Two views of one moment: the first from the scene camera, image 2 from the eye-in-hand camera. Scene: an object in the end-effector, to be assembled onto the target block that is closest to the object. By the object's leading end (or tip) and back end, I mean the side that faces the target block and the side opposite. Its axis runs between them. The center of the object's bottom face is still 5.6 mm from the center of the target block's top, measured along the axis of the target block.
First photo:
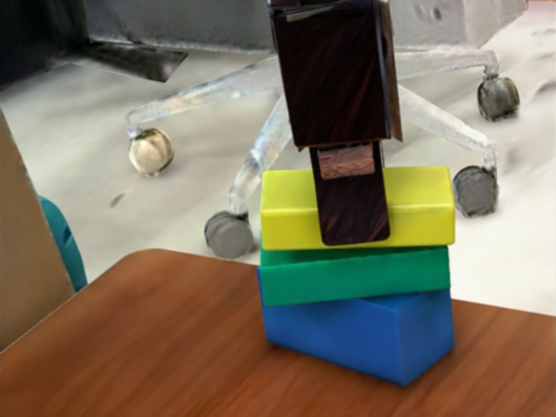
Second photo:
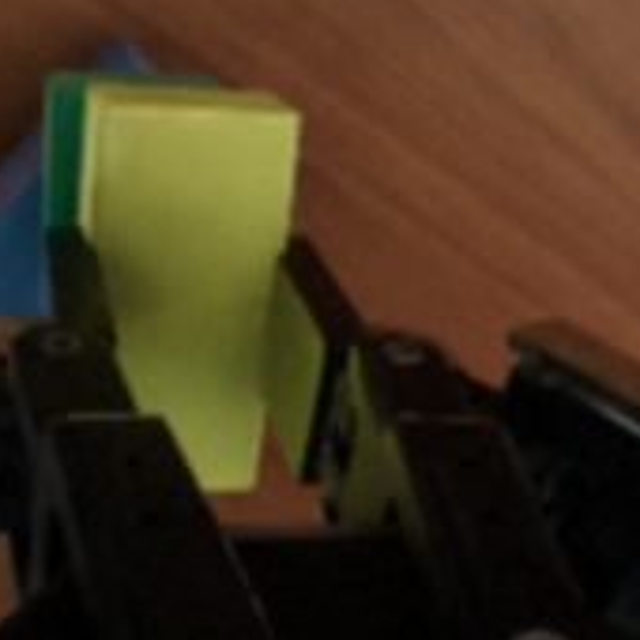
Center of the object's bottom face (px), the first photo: (357, 228)
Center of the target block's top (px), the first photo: (351, 238)
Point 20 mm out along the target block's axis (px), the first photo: (345, 182)
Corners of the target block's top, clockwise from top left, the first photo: (259, 228), (440, 209), (449, 248), (259, 268)
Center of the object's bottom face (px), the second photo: (166, 276)
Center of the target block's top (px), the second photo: (132, 275)
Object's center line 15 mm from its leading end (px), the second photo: (182, 311)
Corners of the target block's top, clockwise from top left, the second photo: (49, 91), (232, 95), (201, 435), (39, 435)
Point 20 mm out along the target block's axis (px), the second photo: (146, 329)
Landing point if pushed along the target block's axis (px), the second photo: (161, 262)
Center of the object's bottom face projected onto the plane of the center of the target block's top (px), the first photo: (359, 243)
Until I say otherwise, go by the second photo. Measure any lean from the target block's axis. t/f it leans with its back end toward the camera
true
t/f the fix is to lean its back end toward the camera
false
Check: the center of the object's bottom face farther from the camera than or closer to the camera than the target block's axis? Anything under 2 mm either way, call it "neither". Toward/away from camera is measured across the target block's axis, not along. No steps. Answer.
neither
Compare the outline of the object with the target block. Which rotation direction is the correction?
Counterclockwise
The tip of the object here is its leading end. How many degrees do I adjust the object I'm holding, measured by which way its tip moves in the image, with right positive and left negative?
2°
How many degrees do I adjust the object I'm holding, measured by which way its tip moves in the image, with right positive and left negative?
2°
